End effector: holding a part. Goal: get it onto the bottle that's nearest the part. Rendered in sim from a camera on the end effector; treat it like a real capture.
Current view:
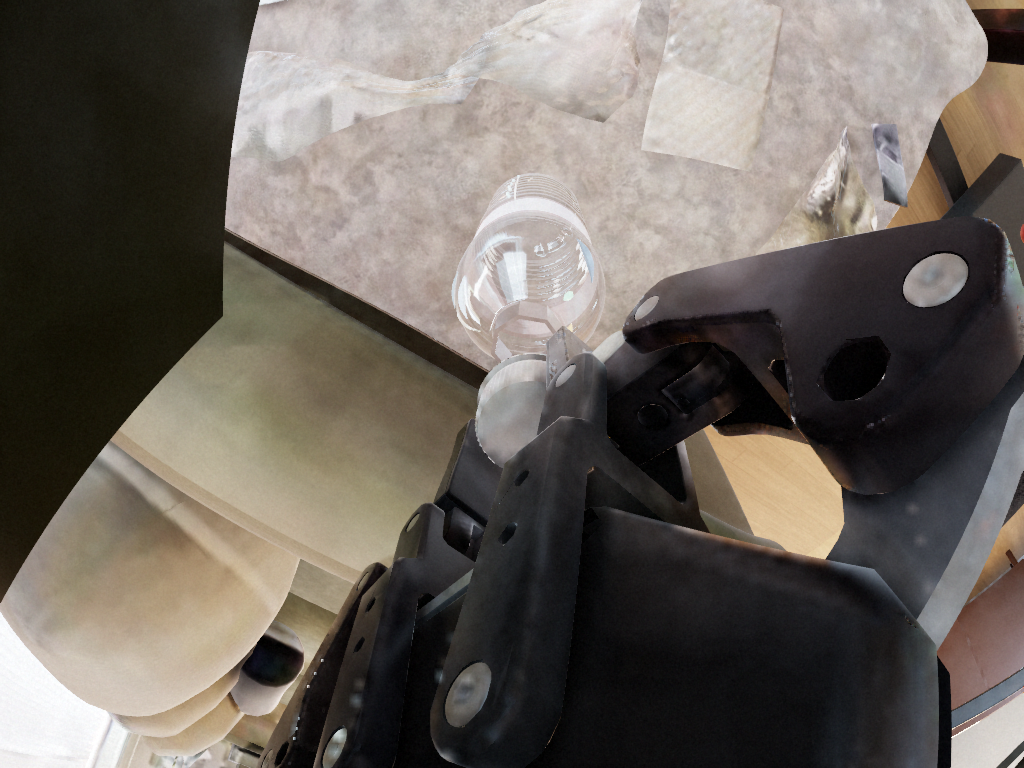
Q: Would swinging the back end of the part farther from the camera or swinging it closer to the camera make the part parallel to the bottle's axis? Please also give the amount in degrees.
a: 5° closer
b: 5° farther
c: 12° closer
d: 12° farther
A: d

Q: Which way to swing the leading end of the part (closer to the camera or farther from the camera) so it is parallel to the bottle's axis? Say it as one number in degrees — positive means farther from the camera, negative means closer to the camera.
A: -12

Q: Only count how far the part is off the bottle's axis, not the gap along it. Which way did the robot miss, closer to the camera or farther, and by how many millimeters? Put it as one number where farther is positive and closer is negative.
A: +0.9 mm

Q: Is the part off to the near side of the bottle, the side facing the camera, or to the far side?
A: far
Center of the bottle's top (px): [526, 347]
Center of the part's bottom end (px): [532, 405]
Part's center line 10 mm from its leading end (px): [531, 421]
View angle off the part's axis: 24°
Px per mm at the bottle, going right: 3.0
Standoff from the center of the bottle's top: 30.7 mm
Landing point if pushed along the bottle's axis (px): [534, 350]
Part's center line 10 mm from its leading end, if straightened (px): [531, 427]
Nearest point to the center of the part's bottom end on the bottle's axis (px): [523, 402]
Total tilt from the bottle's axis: 12°
